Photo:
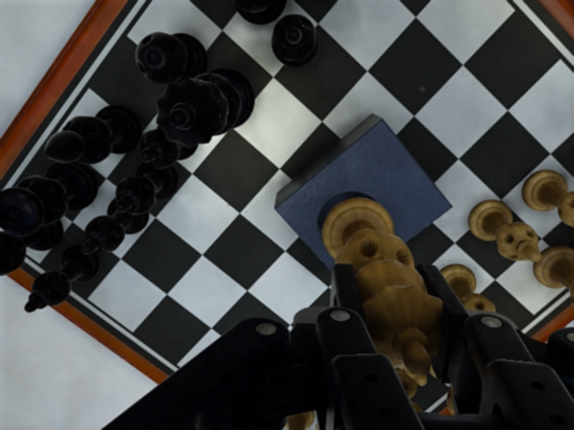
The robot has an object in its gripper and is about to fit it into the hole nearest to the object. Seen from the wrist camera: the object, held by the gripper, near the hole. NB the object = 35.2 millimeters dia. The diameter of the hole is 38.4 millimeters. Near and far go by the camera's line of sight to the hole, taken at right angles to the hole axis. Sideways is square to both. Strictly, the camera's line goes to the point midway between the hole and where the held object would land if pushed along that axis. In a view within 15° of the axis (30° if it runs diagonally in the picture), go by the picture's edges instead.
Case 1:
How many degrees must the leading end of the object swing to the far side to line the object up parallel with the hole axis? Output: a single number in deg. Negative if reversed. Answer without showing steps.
-1
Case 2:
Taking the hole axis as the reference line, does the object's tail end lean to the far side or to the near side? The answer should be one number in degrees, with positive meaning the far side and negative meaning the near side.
-1
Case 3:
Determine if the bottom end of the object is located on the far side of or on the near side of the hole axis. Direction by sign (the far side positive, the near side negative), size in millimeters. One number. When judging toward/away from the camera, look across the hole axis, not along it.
-6.7
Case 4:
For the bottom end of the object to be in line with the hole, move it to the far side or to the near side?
Far side
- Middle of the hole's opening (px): [350, 224]
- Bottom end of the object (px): [357, 231]
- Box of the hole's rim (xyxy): [317, 191, 384, 255]
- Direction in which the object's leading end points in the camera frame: [0.03, -0.26, 0.96]
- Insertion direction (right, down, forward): [0.02, -0.28, 0.96]
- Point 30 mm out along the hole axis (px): [357, 241]
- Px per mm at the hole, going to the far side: 1.7
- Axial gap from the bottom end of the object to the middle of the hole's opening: 33.3 mm
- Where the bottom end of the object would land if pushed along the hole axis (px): [350, 212]
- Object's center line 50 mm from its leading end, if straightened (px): [372, 270]
